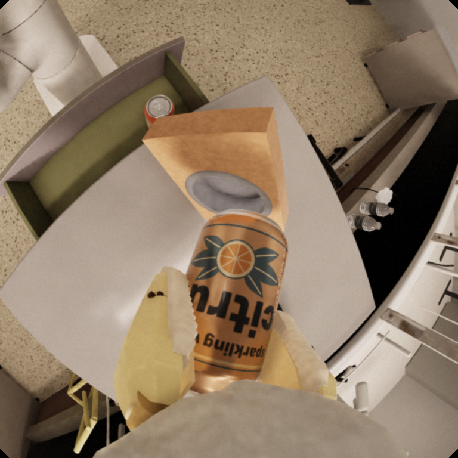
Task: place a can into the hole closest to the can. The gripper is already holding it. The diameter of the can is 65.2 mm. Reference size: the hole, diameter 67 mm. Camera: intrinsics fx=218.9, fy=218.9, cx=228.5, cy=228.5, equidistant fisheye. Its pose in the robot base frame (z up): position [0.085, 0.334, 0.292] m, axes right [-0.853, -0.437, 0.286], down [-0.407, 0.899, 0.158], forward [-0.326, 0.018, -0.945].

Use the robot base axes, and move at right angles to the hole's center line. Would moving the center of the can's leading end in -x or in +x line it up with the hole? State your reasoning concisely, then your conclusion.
Move right ≈ -23.3 mm, along [-0.93, -0.14, 0.33]
Move away from the camera ≈ 18.9 mm, along [-0.36, 0.36, -0.86]
x: -23.3 × -0.93 + 18.9 × -0.36 = 14.9 mm
Answer: +x
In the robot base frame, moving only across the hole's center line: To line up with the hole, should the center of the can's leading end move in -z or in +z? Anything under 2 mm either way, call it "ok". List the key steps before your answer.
Move right ≈ -23.3 mm, along [-0.93, -0.14, 0.33]
Move away from the camera ≈ 18.9 mm, along [-0.36, 0.36, -0.86]
z: -23.3 × 0.33 + 18.9 × -0.86 = -23.9 mm
Answer: -z
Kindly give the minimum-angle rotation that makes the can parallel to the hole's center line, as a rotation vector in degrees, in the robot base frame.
[-5, 0, 0]
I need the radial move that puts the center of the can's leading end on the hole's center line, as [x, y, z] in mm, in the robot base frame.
[15.0, 10.0, -24.1]
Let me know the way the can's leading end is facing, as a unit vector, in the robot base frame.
[-0.01, -0.89, -0.46]
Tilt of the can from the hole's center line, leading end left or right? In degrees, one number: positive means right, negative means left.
-1
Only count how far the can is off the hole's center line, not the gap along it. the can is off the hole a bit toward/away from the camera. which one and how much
toward, 18.9 mm
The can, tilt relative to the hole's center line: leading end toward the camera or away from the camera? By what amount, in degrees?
away, 4°
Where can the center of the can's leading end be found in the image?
(248, 228)
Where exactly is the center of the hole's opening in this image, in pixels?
(227, 199)
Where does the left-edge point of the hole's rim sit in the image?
(192, 188)
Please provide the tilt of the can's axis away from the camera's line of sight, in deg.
64°
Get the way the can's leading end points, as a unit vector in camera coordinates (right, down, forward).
[0.27, -0.87, 0.42]
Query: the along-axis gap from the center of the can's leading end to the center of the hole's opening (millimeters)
27.7 mm
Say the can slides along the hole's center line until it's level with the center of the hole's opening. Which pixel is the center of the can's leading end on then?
(257, 197)
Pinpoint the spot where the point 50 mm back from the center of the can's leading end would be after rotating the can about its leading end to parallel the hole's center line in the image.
(228, 292)
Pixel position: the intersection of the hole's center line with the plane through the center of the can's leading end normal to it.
(217, 227)
